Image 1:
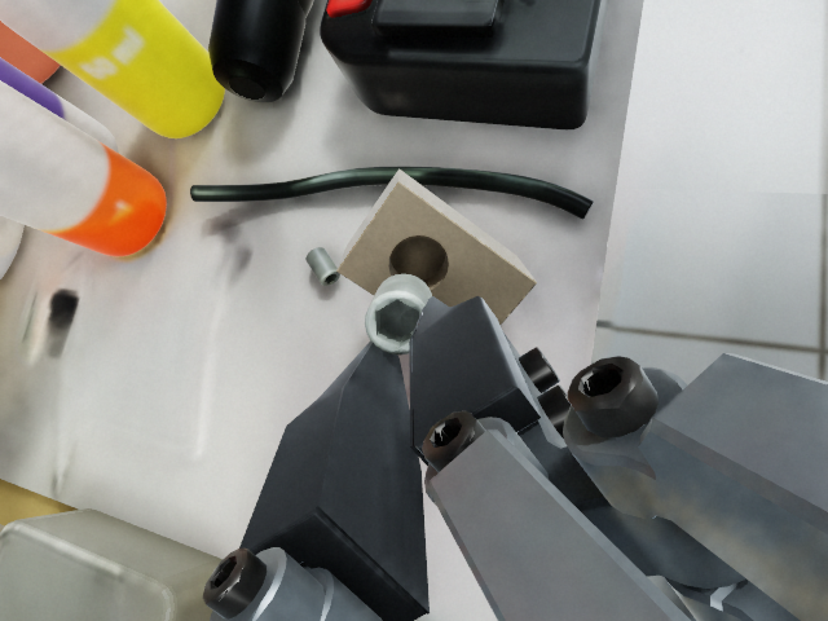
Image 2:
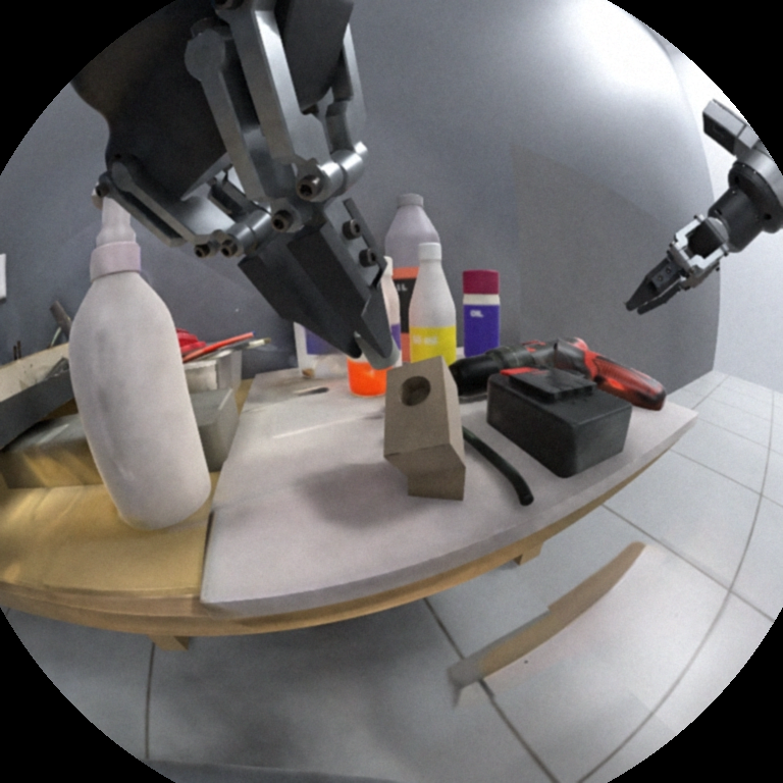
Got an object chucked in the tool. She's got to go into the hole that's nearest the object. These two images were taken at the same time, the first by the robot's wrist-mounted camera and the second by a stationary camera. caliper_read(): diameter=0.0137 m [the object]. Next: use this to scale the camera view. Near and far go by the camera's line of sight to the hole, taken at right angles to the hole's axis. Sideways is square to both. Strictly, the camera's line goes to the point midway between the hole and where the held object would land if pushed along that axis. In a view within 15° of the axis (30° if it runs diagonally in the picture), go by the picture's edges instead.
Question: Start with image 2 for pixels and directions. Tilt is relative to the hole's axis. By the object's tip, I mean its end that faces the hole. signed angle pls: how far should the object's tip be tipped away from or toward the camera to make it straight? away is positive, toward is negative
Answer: +5°

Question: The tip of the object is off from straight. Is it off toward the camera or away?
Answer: toward

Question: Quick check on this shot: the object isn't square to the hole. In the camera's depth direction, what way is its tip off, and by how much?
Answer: Toward the camera, 5°

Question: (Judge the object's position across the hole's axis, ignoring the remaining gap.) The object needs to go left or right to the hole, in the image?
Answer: Right

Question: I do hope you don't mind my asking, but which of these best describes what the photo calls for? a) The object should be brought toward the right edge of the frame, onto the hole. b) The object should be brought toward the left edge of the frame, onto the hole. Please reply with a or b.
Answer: a

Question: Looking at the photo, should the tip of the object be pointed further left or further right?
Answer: It should be pointed further right.

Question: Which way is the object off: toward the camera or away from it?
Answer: Away from the camera, 3.8 mm.
